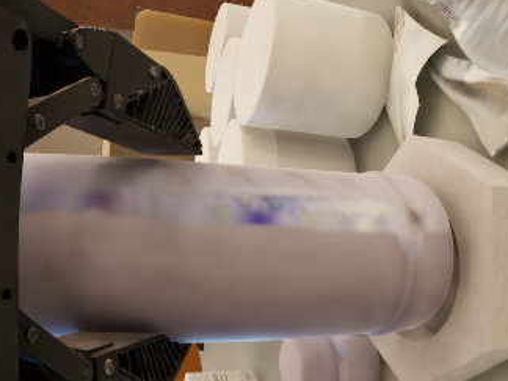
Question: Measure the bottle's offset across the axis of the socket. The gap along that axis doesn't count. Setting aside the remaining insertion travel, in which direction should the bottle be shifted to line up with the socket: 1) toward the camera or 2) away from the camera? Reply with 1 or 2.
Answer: 2
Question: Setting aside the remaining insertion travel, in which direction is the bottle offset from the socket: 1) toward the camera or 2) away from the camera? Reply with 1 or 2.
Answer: 1
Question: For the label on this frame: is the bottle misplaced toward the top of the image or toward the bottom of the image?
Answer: Top
